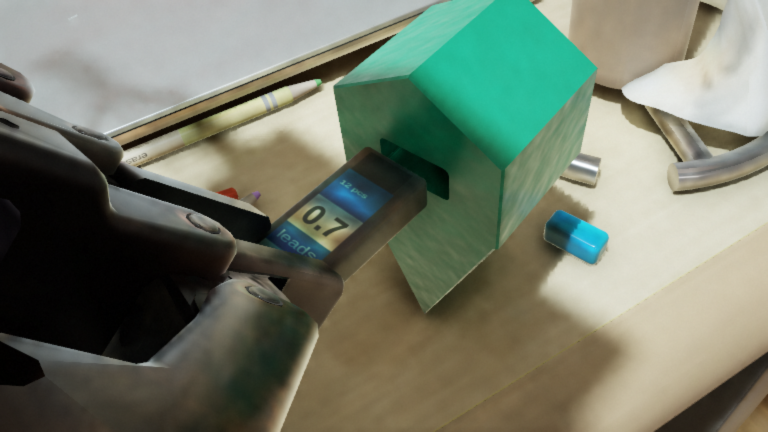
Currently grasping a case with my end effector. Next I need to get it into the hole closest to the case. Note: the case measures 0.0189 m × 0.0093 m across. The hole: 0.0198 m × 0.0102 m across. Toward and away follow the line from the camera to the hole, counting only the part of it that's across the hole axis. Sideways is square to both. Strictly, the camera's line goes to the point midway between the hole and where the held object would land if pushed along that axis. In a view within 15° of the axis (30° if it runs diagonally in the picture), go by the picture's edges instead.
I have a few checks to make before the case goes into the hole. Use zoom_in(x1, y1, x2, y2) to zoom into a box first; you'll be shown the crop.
zoom_in(280, 100, 510, 330)
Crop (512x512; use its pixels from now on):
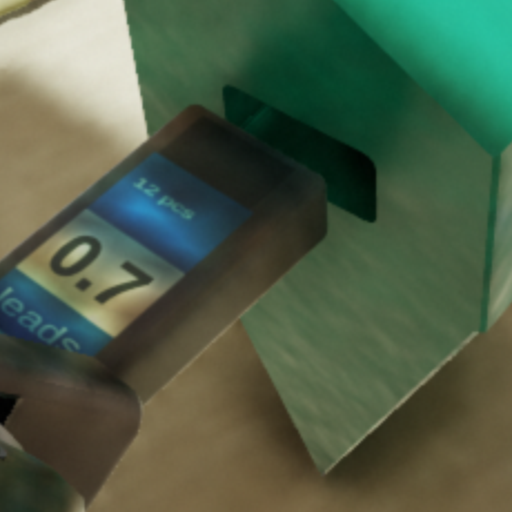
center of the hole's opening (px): [298, 153]
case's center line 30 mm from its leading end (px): [56, 345]
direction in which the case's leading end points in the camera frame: [0.67, -0.60, 0.44]
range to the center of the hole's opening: 15.2 cm
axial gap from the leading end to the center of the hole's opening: 0.0025 m
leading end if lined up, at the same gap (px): [283, 168]
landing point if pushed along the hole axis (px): [278, 150]
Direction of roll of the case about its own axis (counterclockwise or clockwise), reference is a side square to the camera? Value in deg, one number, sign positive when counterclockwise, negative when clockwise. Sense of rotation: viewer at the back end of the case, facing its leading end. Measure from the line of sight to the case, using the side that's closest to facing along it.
34
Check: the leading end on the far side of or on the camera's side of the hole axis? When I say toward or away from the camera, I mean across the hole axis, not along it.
far side
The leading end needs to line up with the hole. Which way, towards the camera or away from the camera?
towards
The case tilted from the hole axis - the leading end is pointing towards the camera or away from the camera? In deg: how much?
towards, 1°
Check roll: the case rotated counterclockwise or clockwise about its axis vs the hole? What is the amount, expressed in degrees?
0°
